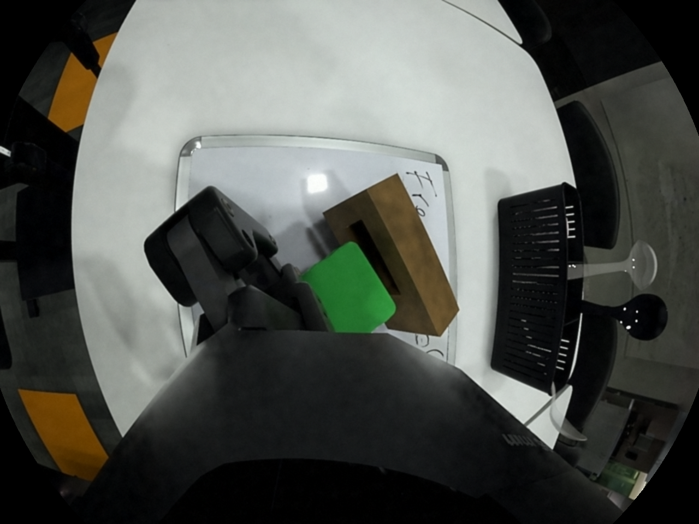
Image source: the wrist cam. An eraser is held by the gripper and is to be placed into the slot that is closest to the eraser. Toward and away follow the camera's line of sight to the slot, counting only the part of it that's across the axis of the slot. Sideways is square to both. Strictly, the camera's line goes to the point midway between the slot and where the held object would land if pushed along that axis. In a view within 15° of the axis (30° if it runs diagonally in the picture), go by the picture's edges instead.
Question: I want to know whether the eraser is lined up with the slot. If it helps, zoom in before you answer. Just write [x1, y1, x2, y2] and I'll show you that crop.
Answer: [250, 190, 430, 370]
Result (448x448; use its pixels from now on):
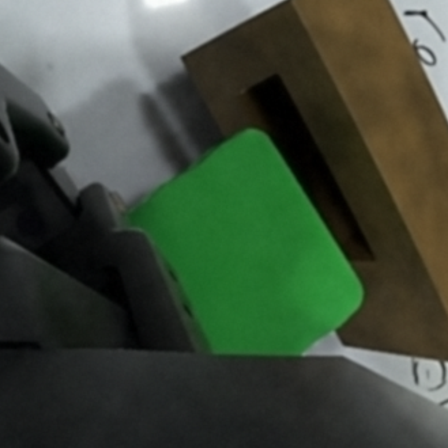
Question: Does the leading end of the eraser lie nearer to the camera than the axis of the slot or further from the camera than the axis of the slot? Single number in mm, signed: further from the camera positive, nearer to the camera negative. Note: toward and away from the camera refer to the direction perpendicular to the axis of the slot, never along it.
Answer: -0.5
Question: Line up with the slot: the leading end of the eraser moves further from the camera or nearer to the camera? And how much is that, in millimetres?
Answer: Further, 0.5 mm
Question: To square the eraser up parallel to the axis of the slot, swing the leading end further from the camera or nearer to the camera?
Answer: Further
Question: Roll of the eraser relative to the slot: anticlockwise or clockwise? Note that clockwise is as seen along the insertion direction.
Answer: Anticlockwise
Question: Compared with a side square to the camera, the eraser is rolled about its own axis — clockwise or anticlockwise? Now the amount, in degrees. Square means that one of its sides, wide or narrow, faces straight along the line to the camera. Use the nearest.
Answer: Clockwise, 15 degrees
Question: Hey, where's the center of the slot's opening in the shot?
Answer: (304, 175)
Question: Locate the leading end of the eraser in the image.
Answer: (303, 210)
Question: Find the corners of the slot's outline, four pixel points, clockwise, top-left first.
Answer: (232, 91), (279, 74), (377, 261), (326, 261)
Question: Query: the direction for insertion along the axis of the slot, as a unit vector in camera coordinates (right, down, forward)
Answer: [0.69, -0.52, 0.51]
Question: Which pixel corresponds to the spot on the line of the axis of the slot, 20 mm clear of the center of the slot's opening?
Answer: (254, 215)
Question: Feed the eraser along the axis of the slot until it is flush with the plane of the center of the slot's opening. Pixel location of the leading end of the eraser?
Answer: (322, 195)
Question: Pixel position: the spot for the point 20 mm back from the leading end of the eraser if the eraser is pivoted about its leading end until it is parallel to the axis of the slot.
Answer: (252, 254)
